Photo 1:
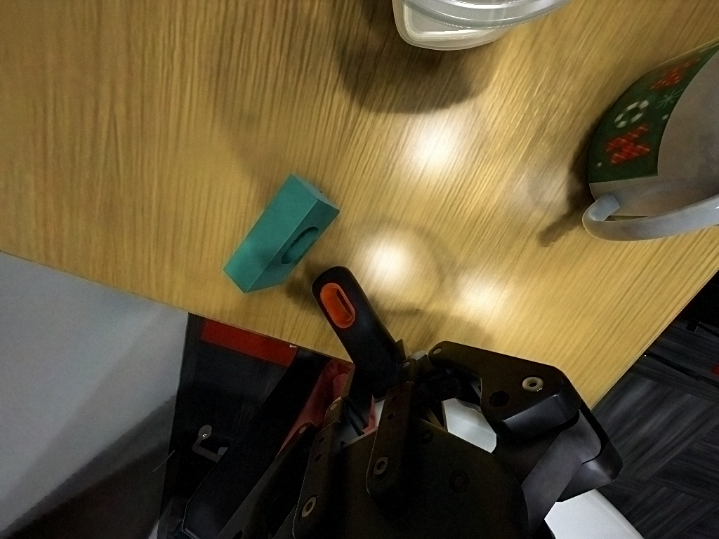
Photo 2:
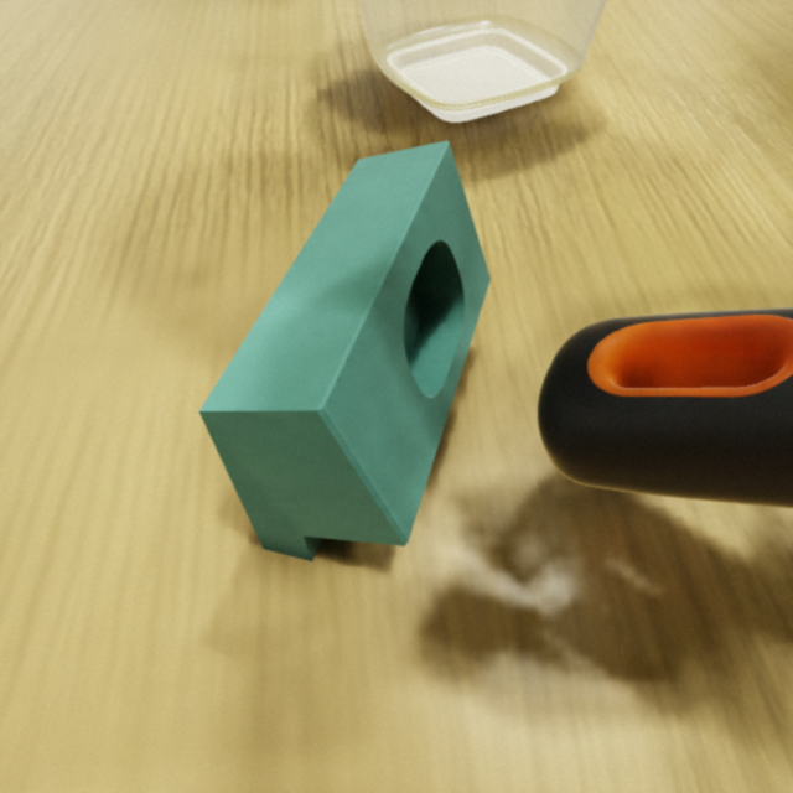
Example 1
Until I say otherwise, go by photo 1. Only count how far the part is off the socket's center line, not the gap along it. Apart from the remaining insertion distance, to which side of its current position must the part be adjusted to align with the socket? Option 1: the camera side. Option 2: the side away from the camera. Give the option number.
1
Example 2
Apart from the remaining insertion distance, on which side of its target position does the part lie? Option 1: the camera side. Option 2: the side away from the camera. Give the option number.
2
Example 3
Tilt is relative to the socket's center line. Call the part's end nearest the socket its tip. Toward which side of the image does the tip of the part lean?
Right
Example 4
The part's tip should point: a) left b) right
a
